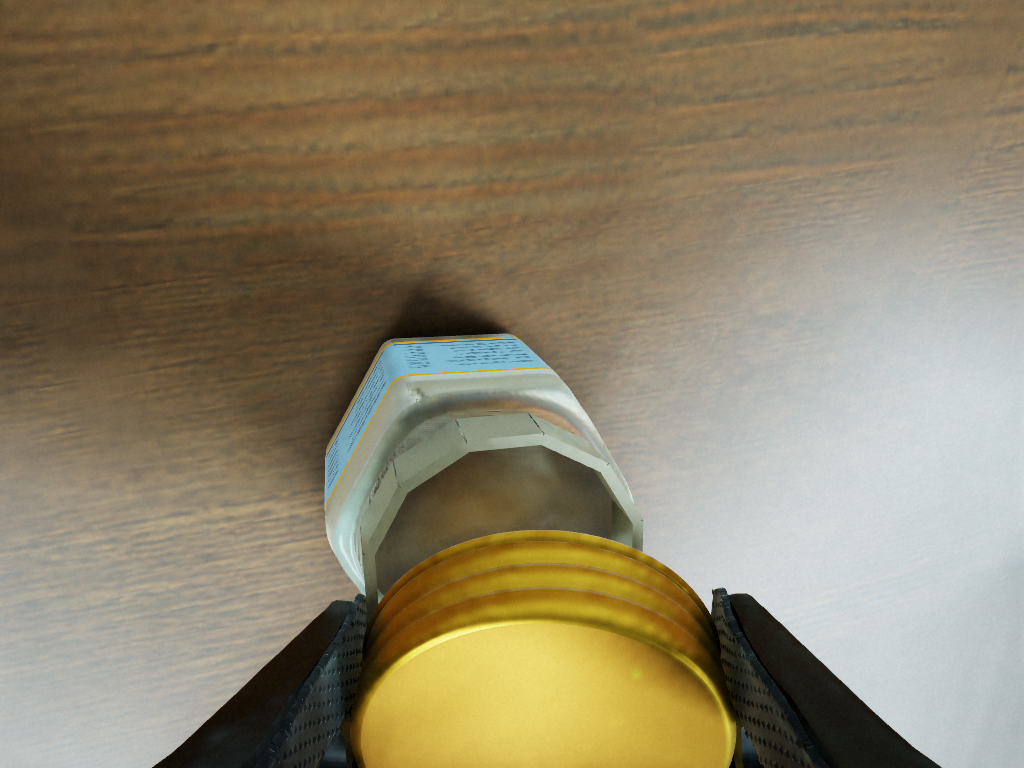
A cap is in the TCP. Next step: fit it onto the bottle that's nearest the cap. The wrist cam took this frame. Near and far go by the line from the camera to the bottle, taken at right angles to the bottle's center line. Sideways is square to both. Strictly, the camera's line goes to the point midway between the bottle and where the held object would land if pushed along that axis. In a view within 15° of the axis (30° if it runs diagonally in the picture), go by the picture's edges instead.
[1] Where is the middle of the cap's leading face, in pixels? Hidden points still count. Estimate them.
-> [540, 665]

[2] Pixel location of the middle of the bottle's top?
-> [508, 570]

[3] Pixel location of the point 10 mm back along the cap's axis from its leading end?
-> [541, 741]

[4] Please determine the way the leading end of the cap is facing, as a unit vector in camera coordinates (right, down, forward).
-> [0.02, -0.49, 0.87]

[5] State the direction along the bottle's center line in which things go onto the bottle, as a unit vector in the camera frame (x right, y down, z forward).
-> [-0.22, -0.26, 0.94]

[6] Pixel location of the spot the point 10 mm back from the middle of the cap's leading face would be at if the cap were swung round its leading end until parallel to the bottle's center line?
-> [564, 723]

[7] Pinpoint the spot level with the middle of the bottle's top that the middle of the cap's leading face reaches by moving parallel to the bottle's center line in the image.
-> [525, 630]

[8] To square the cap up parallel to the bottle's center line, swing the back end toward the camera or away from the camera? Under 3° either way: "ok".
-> Toward

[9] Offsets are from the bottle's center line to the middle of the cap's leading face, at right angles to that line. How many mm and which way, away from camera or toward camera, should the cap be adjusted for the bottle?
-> 8.8 mm toward the camera.

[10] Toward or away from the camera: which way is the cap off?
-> Away from the camera

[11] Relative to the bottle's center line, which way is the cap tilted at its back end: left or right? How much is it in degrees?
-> Left, 17°

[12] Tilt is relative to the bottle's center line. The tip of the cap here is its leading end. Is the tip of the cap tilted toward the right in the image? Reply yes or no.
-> yes
